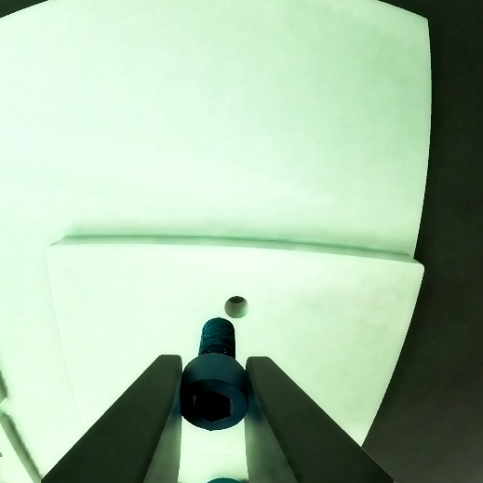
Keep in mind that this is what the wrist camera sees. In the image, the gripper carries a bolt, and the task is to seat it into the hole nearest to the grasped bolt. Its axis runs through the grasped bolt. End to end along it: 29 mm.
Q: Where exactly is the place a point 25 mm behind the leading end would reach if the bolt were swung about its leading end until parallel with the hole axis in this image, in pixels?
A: [214, 395]
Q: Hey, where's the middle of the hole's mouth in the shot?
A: [236, 307]
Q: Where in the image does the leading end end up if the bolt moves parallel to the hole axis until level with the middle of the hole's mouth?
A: [221, 283]
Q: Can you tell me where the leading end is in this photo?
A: [218, 330]
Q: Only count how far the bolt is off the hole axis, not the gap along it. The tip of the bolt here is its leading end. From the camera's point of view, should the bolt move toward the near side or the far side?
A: Toward the far side.
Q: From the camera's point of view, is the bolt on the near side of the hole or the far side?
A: The near side.
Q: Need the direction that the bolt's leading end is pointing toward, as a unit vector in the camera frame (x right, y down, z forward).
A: [0.04, -0.43, 0.90]
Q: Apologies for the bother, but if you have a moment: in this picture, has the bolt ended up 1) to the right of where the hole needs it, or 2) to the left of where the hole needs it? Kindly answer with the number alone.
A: 2
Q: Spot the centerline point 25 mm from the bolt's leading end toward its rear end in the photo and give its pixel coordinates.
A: [212, 395]
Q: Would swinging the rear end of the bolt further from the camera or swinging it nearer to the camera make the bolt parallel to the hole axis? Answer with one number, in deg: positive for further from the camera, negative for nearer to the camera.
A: 0
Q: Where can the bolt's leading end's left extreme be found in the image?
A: [202, 330]
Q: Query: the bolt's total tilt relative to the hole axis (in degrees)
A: 1°
